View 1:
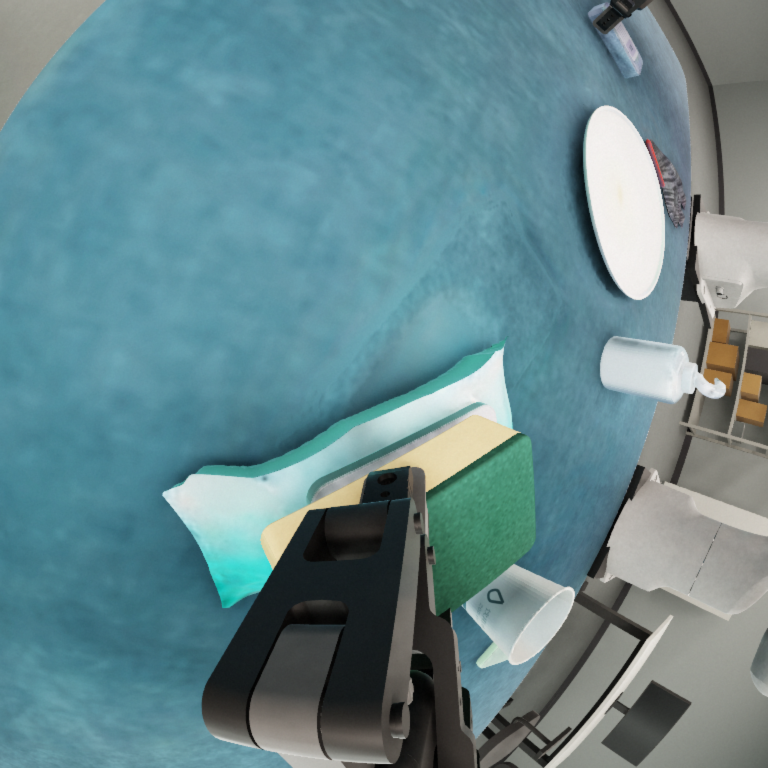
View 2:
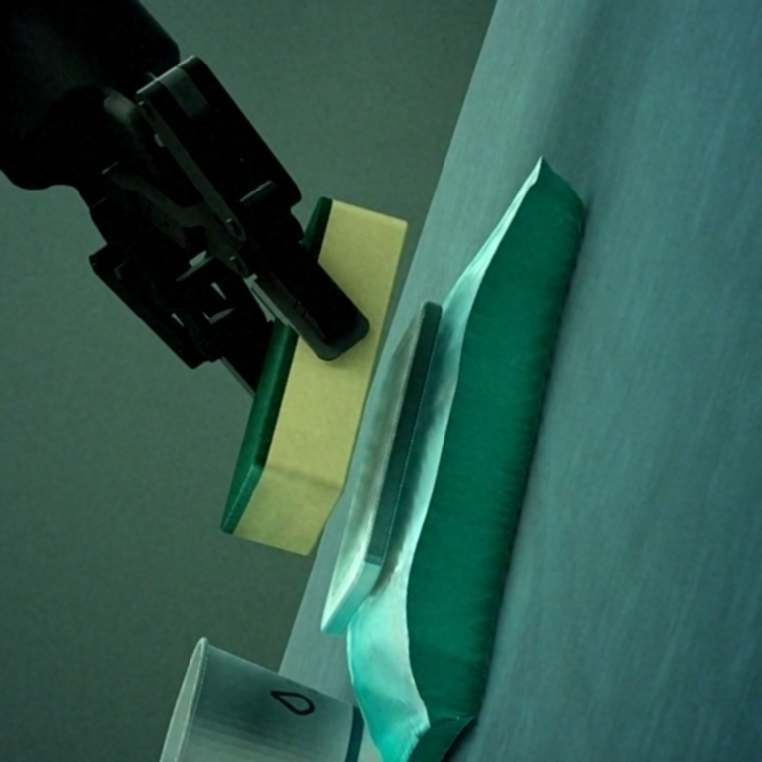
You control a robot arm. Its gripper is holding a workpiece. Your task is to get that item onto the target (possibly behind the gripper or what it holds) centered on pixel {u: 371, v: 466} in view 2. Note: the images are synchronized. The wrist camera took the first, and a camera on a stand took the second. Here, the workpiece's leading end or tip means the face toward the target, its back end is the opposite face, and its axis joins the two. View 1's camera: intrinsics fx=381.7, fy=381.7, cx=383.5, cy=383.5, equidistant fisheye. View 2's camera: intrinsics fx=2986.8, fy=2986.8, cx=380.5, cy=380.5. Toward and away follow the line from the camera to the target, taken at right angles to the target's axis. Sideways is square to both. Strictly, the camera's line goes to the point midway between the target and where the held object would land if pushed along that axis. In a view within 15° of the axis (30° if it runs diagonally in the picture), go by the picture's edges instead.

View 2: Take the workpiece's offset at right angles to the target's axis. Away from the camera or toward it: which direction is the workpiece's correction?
Toward the camera.
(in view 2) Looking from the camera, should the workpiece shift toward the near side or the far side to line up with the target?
Near side
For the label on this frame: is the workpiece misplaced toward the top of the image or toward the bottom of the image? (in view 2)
Top
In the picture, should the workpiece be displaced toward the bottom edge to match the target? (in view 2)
Yes
